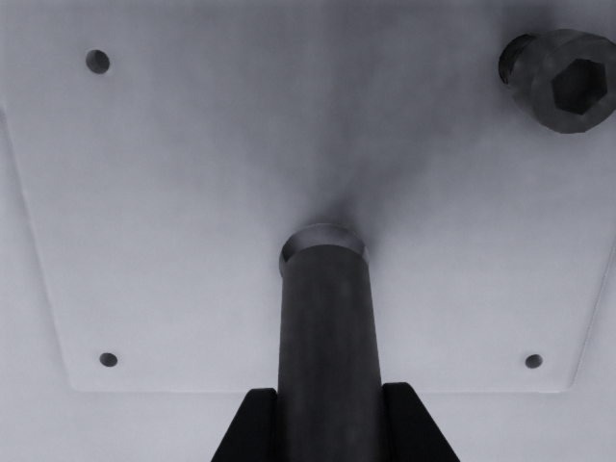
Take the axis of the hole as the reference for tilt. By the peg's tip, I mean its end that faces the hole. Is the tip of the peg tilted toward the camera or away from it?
toward
